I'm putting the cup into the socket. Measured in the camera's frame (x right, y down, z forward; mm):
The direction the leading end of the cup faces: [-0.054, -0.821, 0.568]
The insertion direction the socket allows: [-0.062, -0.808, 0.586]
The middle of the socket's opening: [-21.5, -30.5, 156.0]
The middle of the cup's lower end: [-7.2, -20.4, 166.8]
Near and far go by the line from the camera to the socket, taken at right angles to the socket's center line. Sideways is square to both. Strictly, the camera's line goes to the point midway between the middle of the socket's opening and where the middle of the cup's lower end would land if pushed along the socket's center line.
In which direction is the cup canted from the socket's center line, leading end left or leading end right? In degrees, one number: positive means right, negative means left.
0.4

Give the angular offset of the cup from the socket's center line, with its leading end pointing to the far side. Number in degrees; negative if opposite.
-1.3

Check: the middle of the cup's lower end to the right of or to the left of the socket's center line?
right

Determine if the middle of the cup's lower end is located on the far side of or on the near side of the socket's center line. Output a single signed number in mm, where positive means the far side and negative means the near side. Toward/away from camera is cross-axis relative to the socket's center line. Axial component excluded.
13.7
